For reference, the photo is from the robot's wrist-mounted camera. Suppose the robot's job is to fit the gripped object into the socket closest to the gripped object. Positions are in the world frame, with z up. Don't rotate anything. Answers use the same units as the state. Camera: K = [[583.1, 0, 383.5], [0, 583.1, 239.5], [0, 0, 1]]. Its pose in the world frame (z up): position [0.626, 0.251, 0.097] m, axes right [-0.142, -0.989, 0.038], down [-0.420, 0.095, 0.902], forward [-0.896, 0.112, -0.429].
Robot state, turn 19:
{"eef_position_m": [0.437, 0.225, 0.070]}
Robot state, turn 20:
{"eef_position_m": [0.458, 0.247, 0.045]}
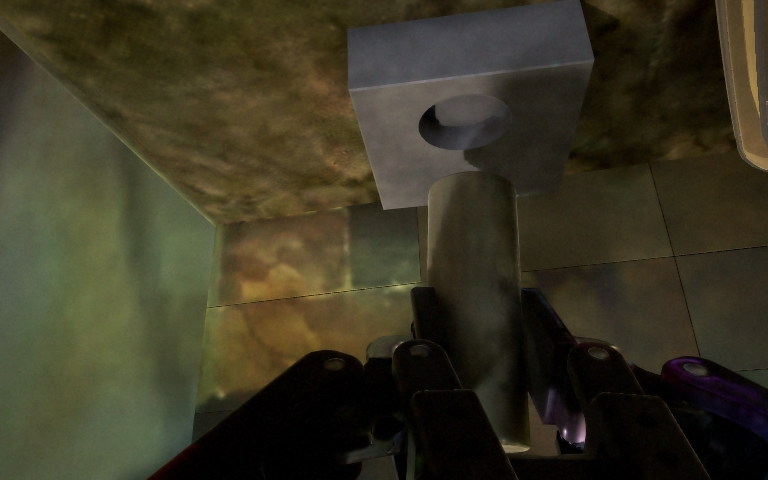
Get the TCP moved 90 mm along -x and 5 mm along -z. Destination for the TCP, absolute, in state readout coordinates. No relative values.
[0.368, 0.247, 0.040]
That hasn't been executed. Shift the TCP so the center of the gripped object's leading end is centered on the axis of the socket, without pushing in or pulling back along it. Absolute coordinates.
[0.464, 0.247, 0.045]
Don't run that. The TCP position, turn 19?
[0.437, 0.225, 0.070]
